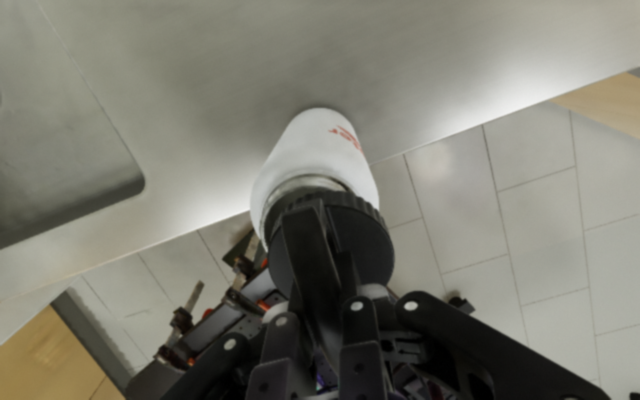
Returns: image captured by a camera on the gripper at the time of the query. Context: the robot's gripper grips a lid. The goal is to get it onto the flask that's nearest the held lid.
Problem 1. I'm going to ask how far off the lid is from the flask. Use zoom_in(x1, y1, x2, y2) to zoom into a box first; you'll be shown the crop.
zoom_in(180, 120, 460, 400)
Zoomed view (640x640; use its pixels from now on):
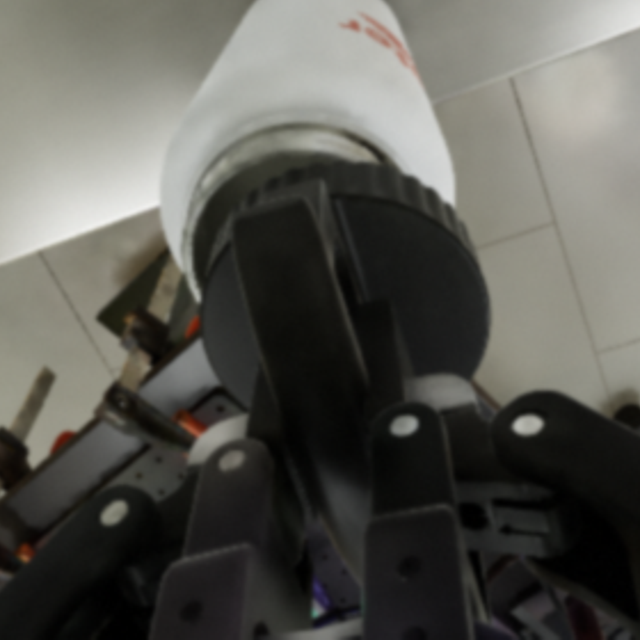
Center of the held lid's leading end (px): (343, 281)
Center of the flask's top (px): (301, 260)
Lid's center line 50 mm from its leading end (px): (338, 407)
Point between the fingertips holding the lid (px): (341, 351)
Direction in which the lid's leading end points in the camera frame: [0.05, -0.38, 0.92]
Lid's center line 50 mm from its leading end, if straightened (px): (345, 408)
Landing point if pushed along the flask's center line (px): (343, 277)
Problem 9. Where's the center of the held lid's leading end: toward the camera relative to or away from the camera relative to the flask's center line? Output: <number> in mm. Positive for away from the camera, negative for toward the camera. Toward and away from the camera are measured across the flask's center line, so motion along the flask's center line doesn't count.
4.7
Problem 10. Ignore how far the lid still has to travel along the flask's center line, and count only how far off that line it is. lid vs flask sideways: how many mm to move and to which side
11.0 mm, left
